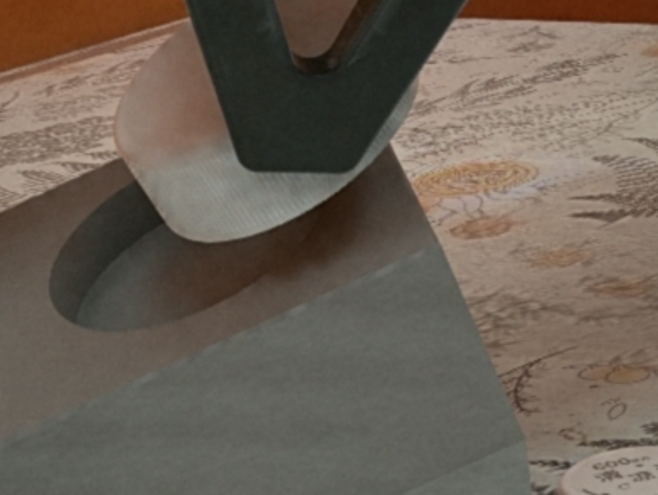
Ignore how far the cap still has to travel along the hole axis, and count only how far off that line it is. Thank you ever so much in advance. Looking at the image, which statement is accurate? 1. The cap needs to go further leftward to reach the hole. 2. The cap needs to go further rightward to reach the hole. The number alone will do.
1
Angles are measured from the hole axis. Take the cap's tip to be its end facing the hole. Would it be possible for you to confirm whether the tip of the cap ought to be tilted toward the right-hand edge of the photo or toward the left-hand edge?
It ought to be tilted toward the left-hand edge.
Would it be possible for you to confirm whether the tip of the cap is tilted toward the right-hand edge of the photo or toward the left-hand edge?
It is tilted toward the right-hand edge.
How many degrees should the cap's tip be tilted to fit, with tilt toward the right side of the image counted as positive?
-8°
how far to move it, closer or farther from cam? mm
farther, 8 mm
